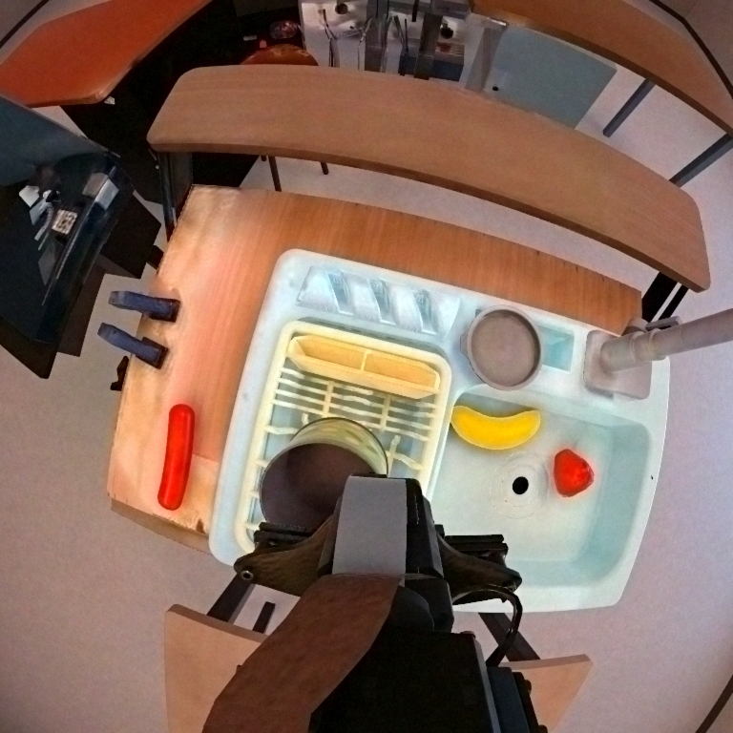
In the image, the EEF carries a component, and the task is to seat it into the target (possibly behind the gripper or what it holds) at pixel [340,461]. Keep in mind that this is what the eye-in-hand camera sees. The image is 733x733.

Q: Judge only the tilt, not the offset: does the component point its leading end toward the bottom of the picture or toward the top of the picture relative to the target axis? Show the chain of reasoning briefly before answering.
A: Leading end at (335, 468)
50 mm back along its center line: (323, 499)
If it were straight, that would be at (330, 483)
The difference has a component of 15.8 px toward the bottom of the picture
At about 1.93 px/mm, that's 15.8 / 1.93 = 8.2 mm
Its rear end leans asin(8.2 / 50) = 9° that way, so its leading end points toward the top of the picture
Final answer: up
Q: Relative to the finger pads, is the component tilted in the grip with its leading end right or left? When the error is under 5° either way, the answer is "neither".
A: neither
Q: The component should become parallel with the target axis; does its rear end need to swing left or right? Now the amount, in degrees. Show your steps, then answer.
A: Leading end at (335, 468)
50 mm back along its center line: (323, 499)
If it were straight, that would be at (330, 483)
The difference has a component of 7.3 px left
At about 2.02 px/mm, that's 7.3 / 2.02 = 3.6 mm
Its rear end leans asin(3.6 / 50) = 4° that way, so its leading end points right
Final answer: right, 4°
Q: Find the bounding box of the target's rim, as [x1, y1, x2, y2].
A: [240, 328, 446, 581]
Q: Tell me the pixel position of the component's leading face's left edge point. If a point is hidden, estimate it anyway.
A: (284, 465)
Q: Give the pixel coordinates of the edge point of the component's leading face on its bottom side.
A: (337, 514)
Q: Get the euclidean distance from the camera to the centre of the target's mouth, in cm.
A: 25.4 cm
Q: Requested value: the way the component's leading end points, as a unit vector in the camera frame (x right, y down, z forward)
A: [0.04, -0.04, 1.00]
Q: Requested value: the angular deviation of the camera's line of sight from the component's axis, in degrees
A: 20°
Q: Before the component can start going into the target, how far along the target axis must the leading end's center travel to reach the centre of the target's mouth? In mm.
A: Unclear from nearly end-on: about 5 to 31 mm. A side view would settle it.
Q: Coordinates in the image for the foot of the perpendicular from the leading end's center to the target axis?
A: (338, 466)
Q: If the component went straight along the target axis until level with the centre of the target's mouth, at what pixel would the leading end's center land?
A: (337, 462)
